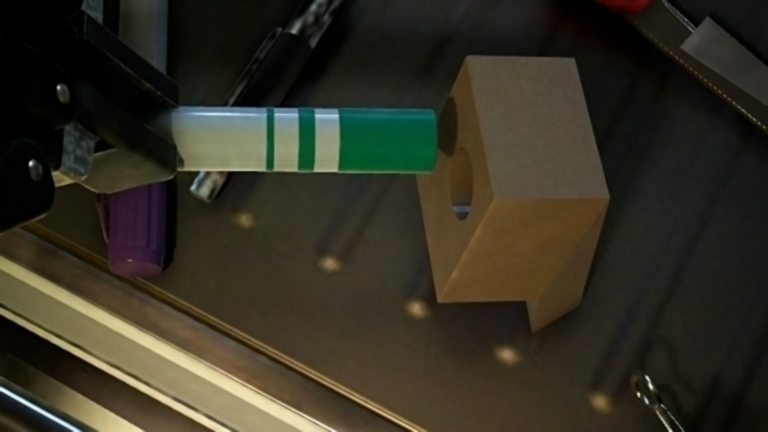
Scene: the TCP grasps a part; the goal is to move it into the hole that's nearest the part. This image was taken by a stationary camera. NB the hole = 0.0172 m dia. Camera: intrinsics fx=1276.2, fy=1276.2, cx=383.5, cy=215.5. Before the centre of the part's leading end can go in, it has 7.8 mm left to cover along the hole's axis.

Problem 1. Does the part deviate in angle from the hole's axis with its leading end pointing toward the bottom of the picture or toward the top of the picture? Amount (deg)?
0°
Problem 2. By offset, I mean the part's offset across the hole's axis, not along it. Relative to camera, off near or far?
Near
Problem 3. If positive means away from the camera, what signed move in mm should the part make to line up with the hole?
+3 mm
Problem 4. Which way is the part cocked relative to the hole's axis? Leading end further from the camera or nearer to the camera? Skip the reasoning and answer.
nearer
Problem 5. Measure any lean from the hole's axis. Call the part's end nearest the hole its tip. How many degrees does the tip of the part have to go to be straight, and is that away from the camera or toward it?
8°, away from the camera
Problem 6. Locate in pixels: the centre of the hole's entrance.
(461, 183)
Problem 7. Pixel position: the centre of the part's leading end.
(432, 141)
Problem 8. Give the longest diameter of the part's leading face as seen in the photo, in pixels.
63 px
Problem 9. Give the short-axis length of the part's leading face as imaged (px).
10 px
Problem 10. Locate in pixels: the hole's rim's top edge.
(461, 146)
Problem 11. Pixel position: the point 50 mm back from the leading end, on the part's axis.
(211, 138)
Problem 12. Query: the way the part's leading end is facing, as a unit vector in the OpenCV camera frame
[0.99, 0.01, 0.11]
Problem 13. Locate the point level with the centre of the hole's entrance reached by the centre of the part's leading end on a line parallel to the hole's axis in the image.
(465, 141)
